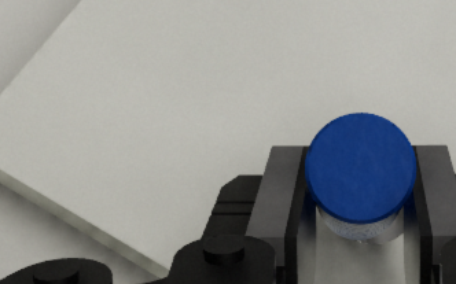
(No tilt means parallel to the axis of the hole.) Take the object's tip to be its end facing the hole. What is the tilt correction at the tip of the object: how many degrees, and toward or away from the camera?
16° toward the camera
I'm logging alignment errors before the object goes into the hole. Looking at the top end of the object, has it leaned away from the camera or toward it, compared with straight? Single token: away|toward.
toward
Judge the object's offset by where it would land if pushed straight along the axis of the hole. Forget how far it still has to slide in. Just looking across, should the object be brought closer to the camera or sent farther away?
farther away
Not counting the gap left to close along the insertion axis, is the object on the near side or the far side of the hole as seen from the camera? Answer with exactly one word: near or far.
near
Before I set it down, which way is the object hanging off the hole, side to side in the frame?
Left
